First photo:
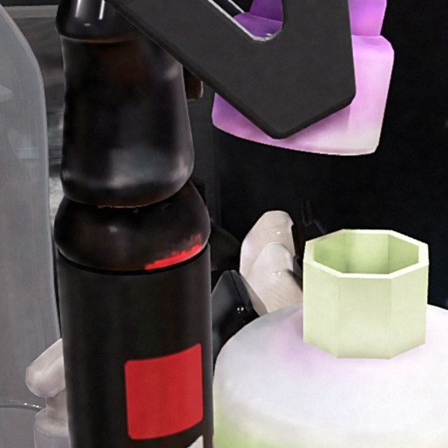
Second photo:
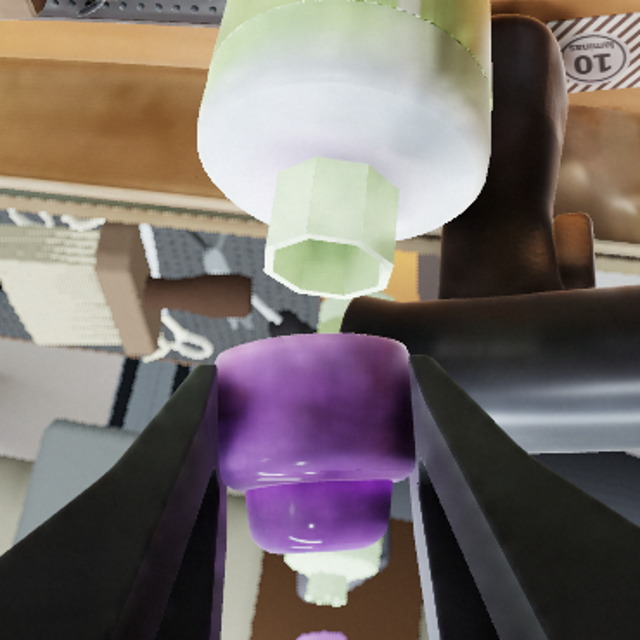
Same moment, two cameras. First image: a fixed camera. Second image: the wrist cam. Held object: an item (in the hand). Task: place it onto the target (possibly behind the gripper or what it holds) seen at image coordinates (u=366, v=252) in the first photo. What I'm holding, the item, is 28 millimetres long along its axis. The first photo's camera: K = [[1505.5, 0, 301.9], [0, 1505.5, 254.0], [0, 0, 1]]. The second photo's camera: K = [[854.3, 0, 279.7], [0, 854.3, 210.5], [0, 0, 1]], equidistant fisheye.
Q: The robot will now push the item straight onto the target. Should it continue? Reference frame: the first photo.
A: Not yet. Swing the item's tail end 10° left and 11° towards the camera, pivoting on its leading end. Move the item 12 mm right. Then guide it straight on.
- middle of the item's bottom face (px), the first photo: (293, 138)
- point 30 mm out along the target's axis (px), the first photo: (368, 81)
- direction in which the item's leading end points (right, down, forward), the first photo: [-0.17, 0.96, 0.21]
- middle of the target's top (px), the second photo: (327, 269)
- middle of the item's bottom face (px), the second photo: (311, 354)
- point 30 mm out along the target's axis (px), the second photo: (303, 443)
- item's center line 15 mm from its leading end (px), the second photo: (317, 460)
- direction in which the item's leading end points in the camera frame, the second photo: [-0.05, -0.92, 0.38]
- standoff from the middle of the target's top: 21 mm
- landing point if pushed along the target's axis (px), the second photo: (328, 231)
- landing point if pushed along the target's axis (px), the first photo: (294, 253)
